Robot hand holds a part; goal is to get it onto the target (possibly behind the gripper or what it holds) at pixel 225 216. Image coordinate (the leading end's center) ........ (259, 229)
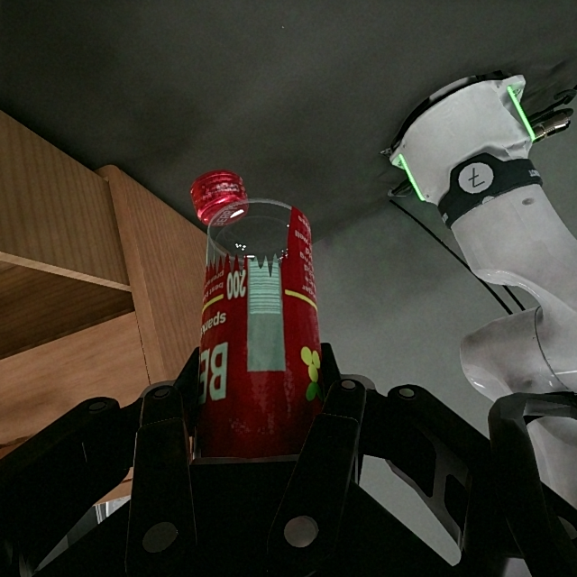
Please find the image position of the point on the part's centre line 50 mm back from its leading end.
(260, 313)
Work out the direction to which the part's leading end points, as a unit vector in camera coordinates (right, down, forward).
[-0.05, -0.87, 0.49]
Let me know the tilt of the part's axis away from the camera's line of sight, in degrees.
50°
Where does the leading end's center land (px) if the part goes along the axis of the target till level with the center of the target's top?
(254, 213)
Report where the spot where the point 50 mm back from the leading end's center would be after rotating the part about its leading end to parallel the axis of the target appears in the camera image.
(287, 317)
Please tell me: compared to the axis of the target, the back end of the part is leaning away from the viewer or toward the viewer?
toward
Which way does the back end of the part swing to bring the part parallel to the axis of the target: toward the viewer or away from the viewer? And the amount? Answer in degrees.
away, 17°
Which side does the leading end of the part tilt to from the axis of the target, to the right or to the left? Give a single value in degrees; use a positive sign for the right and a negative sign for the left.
14
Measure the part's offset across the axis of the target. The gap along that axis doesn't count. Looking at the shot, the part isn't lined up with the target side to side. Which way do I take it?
Left
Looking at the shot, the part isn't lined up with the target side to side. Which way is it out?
Right
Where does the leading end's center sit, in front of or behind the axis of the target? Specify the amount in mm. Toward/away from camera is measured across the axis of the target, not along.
behind, 6 mm
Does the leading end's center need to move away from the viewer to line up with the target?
no
